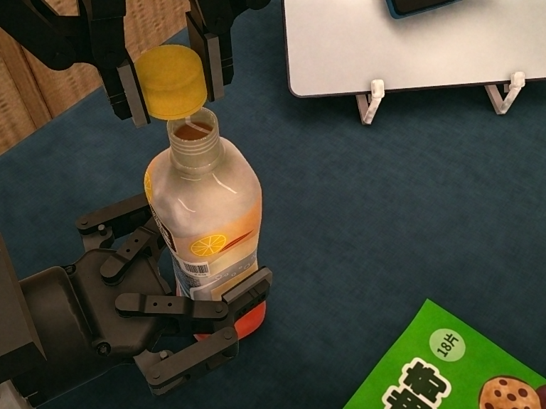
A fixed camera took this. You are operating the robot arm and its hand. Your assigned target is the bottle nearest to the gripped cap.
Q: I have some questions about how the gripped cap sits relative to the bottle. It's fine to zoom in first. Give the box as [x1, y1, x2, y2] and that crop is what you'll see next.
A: [110, 30, 260, 180]
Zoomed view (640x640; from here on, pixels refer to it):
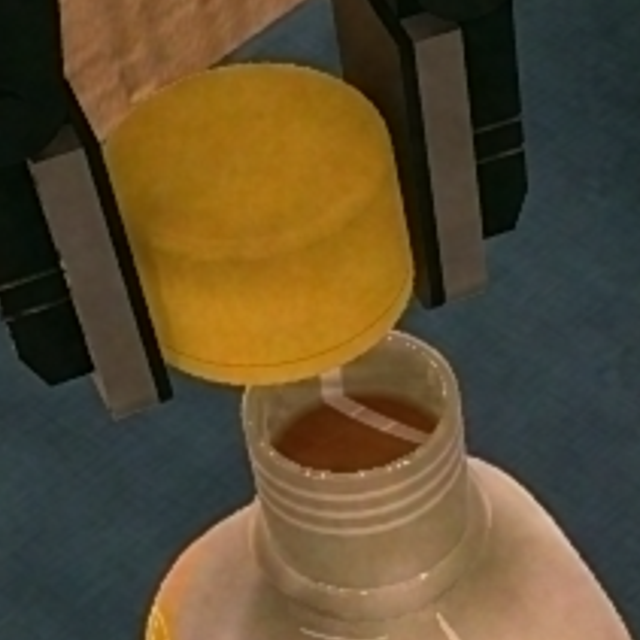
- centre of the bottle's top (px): (350, 401)
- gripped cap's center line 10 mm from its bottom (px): (257, 215)
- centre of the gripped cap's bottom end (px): (272, 286)

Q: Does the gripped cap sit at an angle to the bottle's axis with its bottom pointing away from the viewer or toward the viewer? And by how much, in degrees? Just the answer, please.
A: 1° toward
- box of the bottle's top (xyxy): [241, 323, 458, 482]
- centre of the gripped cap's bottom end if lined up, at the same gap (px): (325, 242)
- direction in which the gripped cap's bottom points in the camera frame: [0.03, 0.60, 0.80]

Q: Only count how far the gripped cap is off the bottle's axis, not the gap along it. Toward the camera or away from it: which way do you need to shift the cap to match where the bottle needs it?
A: Away

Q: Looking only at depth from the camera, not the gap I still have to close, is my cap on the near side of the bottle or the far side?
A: It's on the near side.
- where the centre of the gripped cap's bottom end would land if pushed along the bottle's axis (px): (301, 444)

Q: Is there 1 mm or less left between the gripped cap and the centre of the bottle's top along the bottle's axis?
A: no
